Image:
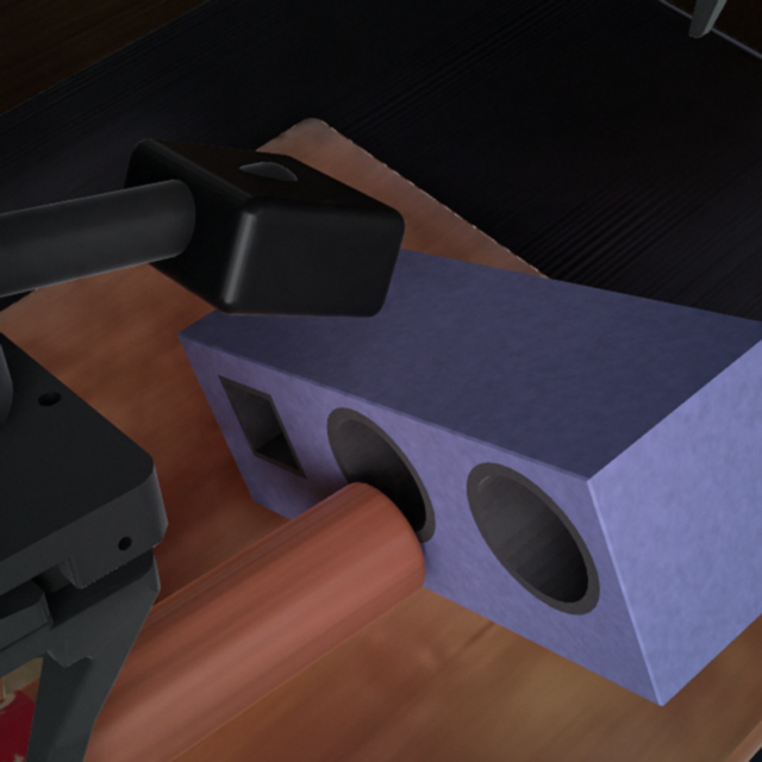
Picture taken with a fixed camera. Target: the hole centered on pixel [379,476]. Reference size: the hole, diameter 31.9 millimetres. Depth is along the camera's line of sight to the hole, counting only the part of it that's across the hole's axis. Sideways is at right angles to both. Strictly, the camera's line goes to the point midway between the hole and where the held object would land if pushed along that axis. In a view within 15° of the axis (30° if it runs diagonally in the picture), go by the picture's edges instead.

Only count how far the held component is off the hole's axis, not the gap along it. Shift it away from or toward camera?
Toward
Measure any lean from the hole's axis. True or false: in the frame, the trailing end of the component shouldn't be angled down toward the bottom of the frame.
False
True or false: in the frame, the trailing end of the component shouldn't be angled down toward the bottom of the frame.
False
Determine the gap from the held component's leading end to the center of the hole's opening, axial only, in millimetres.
2 mm
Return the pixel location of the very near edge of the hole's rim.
(401, 458)
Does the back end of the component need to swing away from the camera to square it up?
Yes
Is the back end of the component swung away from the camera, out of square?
No
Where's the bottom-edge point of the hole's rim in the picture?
(420, 530)
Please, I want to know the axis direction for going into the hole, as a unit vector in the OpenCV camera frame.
[0.74, -0.52, 0.43]
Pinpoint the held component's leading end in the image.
(387, 535)
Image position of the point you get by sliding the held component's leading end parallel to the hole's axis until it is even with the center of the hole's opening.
(392, 531)
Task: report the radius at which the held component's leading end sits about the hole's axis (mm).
19 mm
